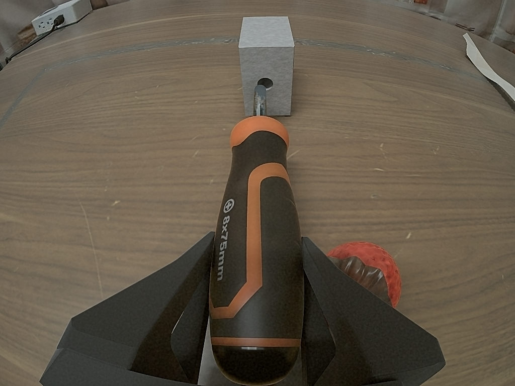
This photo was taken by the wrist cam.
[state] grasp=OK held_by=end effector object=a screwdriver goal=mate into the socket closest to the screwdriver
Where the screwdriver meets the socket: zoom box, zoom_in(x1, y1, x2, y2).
zoom_in(210, 40, 310, 140)
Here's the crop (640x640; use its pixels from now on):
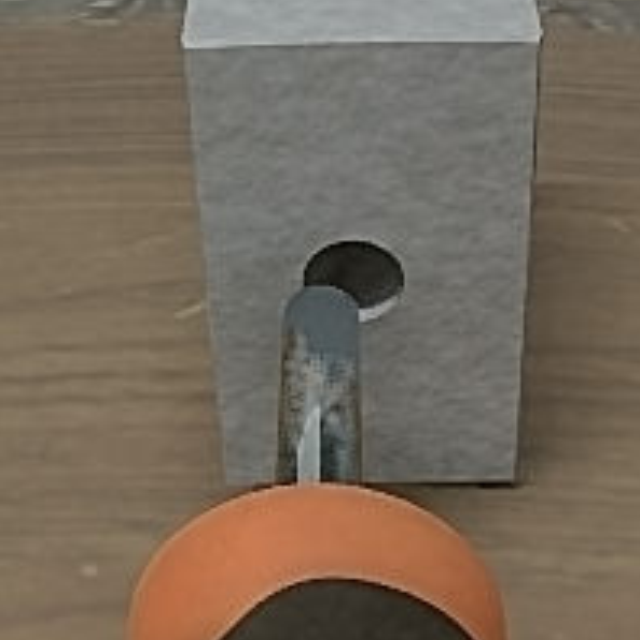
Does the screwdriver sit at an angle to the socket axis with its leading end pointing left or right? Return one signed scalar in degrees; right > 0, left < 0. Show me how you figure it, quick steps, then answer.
Leading end at (321, 315)
30 mm back along its center line: (319, 483)
If it were straight, that would be at (319, 496)
The difference has a component of 0.3 px left
At about 10.44 px/mm, that's 0.3 / 10.44 = 0.0 mm
Its rear end leans asin(0.0 / 30) = 0° that way
=> 0
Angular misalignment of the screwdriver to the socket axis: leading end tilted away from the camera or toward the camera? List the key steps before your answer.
Leading end at (321, 315)
30 mm back along its center line: (319, 483)
If it were straight, that would be at (319, 496)
The difference has a component of 12.3 px toward the camera
At about 7.62 px/mm, that's 12.3 / 7.62 = 1.6 mm
Its rear end leans asin(1.6 / 30) = 3° that way, so its leading end points away from the camera
=> Away
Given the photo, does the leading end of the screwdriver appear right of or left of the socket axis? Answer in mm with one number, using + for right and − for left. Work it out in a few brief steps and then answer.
Leading end at (321, 315), socket at (353, 281)
Gap along the axis ≈ 6.4 mm
Pushed straight in, it lands at (321, 282)
Its miss has a component of 31.5 px left
Scale that way ≈ 9.01 px/mm
Offset = 31.5 / 9.01 = 3.5 mm
=> -3.5
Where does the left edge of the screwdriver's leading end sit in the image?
(283, 315)
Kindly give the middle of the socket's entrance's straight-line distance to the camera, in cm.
19.4 cm
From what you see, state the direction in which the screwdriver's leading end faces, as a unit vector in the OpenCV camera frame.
[0.01, -0.82, 0.57]
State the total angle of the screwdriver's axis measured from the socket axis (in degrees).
3°
